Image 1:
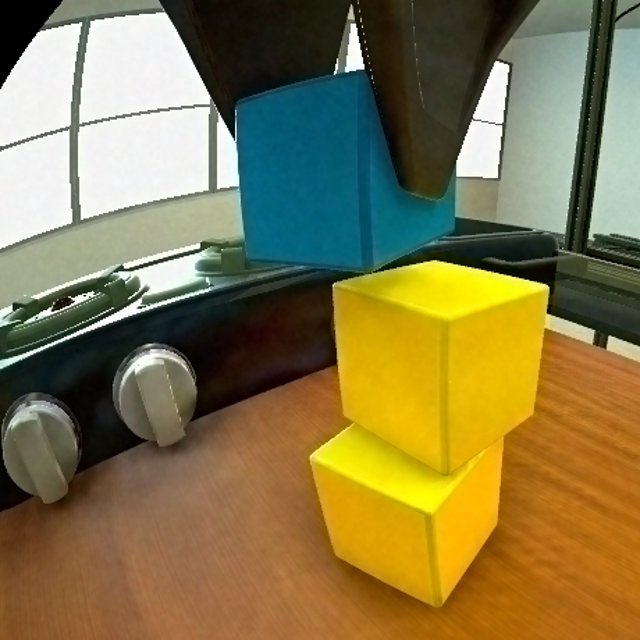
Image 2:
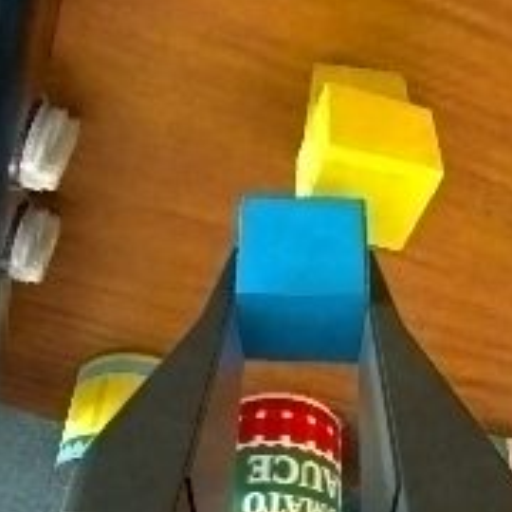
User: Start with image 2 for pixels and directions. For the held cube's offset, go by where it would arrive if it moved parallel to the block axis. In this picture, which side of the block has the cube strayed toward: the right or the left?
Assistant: It has strayed toward the left.
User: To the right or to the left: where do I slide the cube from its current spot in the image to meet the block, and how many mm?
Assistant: To the right, 16.2 mm
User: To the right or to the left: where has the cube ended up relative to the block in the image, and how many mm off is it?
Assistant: To the left, 16.2 mm
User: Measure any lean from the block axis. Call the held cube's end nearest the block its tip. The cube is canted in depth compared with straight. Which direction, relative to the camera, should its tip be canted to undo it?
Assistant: Away from the camera
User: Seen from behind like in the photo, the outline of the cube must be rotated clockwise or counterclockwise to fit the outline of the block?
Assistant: clockwise
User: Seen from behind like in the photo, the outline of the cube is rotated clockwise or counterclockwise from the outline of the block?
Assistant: counterclockwise
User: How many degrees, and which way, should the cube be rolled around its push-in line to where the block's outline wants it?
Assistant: 15° clockwise.
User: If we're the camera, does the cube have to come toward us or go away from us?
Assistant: toward us
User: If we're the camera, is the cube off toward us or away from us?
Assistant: away from us
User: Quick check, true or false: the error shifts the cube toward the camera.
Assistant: False
